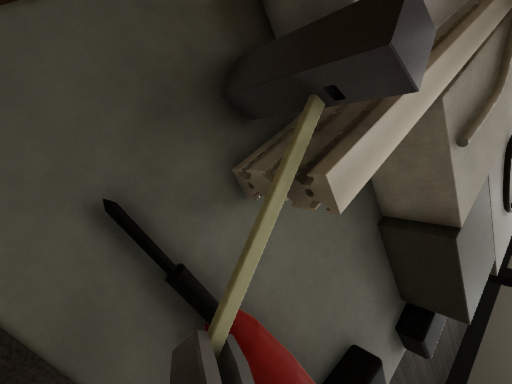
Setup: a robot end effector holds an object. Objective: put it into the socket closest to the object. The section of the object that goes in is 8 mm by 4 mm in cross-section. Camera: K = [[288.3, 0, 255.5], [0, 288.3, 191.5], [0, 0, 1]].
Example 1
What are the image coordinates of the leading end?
(317, 99)
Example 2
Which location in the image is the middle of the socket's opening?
(334, 93)
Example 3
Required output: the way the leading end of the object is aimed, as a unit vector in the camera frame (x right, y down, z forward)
[0.40, -0.90, 0.16]
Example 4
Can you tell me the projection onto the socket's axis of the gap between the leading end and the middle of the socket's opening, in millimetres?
2.8 mm
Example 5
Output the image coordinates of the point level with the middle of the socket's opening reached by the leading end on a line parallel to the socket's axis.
(319, 93)
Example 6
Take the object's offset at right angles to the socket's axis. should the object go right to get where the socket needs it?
yes
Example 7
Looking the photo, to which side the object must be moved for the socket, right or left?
Right
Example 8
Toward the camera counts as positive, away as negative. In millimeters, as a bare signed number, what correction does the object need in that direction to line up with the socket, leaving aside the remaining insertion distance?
3.8
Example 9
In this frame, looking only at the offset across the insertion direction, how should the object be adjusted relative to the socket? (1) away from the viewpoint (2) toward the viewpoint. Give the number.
2
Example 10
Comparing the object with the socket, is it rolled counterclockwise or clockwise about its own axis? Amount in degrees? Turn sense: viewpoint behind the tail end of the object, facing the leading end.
counterclockwise, 1.2°
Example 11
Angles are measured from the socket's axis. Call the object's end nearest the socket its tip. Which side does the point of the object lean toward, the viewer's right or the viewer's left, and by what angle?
The viewer's right, 2.8°
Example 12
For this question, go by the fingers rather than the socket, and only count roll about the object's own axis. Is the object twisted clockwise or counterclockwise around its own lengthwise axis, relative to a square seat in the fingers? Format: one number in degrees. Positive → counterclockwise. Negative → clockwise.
+4.5
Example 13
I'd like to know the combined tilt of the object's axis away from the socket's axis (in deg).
3.0°
